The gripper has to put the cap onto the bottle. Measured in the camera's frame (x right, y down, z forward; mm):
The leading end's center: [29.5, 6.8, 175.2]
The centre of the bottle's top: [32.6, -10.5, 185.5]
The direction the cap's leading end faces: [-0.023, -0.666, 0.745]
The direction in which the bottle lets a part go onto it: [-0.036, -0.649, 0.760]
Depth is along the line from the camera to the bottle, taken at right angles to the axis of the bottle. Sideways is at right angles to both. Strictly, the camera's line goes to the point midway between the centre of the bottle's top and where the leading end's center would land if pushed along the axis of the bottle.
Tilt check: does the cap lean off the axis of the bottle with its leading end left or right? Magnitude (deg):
1° right

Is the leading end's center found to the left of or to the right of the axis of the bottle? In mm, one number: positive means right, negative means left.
-5.5

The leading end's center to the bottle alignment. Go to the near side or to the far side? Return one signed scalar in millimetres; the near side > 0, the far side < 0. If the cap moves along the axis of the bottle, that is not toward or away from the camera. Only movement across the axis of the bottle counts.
+5.1

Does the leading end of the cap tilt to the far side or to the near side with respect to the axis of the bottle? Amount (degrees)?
1° to the near side
